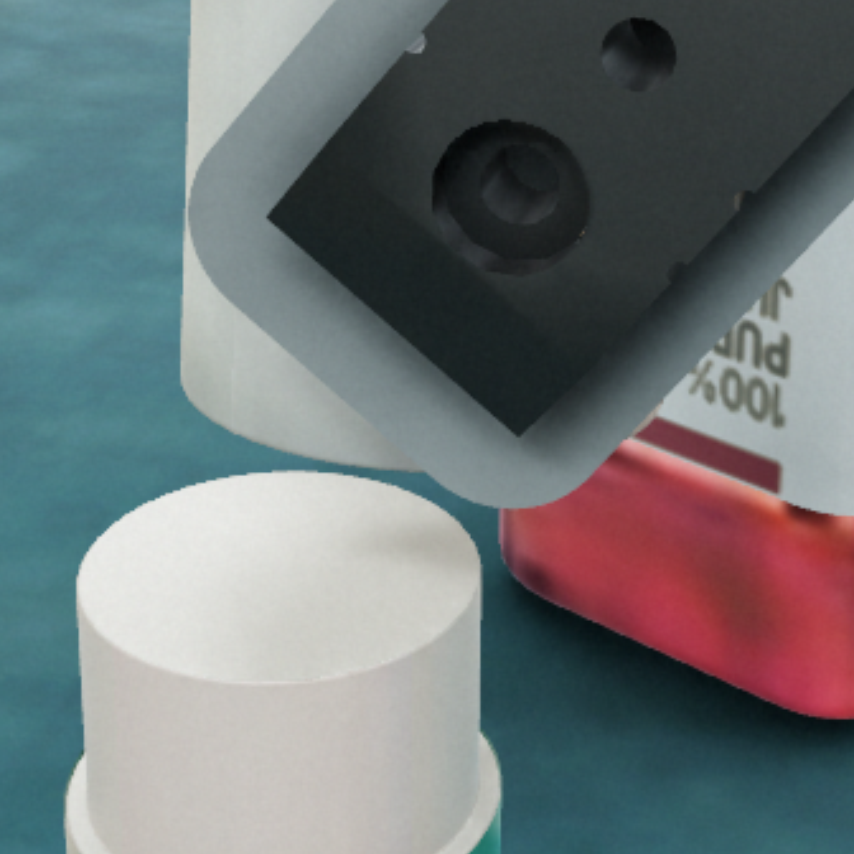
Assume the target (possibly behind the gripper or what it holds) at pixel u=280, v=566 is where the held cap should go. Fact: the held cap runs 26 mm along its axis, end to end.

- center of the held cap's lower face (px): [424, 381]
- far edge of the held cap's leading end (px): [414, 305]
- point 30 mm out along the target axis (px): [266, 49]
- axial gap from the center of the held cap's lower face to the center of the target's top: 12 mm
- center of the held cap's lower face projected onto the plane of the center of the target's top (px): [424, 587]
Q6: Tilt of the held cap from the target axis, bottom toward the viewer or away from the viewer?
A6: toward
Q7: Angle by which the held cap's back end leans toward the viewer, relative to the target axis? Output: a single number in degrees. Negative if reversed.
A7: -7
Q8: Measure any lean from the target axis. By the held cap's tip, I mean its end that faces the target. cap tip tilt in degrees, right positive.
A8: -3
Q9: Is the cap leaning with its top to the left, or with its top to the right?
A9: Top to the right
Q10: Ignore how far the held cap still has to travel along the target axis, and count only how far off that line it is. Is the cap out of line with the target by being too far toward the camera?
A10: Yes
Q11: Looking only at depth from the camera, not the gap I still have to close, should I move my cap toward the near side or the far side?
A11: Toward the far side.
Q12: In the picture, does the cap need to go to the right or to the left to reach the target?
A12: It needs to go to the left.
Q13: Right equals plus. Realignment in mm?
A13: -8 mm
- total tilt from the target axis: 7°
